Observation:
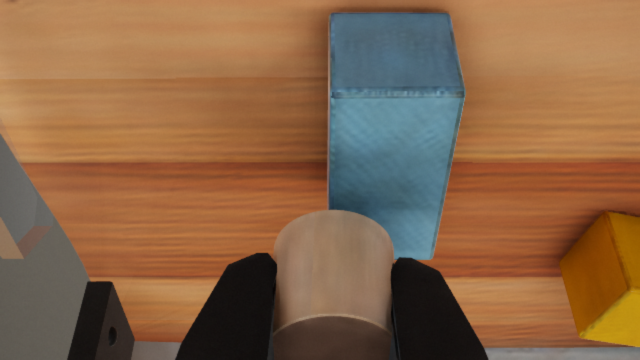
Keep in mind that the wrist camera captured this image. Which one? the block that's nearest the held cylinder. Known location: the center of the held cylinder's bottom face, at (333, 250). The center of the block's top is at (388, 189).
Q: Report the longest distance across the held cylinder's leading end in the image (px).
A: 119 px
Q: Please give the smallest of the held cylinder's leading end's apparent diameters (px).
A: 80 px
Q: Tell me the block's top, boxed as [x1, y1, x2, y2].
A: [327, 92, 467, 263]
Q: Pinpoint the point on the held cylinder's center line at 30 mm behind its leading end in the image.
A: (332, 356)
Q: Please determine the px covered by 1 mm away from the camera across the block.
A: 2.7
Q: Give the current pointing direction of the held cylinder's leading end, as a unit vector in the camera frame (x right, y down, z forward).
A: [0.02, -0.68, 0.74]
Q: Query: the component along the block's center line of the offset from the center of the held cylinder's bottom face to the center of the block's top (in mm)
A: 9.0 mm
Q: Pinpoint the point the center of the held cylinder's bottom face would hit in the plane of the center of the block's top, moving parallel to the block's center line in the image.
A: (333, 221)
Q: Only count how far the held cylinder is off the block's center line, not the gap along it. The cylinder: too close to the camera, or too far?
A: Too far
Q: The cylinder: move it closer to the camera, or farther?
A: Closer
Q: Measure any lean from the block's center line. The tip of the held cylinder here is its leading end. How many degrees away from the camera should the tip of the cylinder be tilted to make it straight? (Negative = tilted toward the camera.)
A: -6°
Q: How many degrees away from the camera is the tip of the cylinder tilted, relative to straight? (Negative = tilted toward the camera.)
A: 6°
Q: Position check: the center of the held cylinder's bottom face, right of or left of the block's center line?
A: left
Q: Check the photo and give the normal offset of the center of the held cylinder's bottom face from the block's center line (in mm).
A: 17.9 mm
